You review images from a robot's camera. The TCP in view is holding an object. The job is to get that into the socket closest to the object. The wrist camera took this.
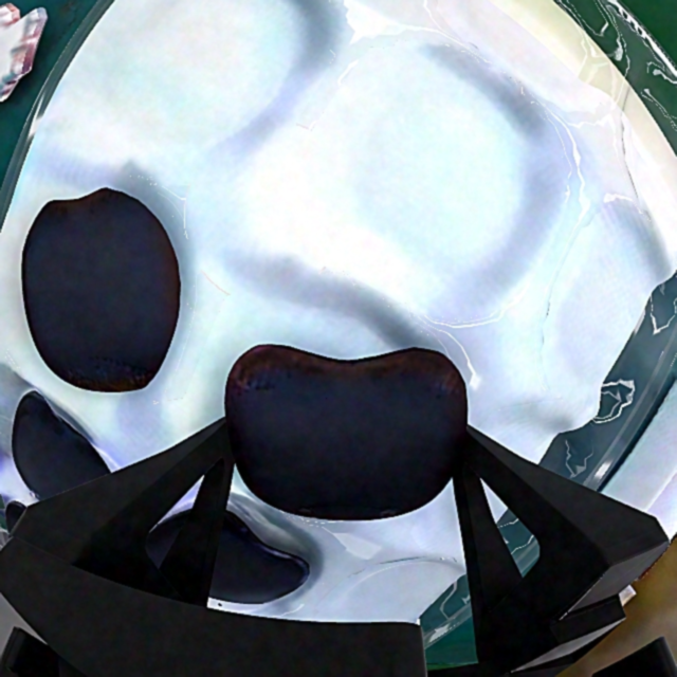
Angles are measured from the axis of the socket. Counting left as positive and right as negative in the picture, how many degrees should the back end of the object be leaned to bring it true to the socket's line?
-8°
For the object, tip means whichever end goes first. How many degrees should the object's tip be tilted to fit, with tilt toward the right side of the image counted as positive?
-8°
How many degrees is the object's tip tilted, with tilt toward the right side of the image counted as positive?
8°
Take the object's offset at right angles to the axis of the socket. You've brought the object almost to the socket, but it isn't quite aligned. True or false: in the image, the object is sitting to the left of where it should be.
False
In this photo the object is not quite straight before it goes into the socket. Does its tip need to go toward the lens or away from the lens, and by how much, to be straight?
Away from the lens, 9°
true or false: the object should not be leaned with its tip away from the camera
false
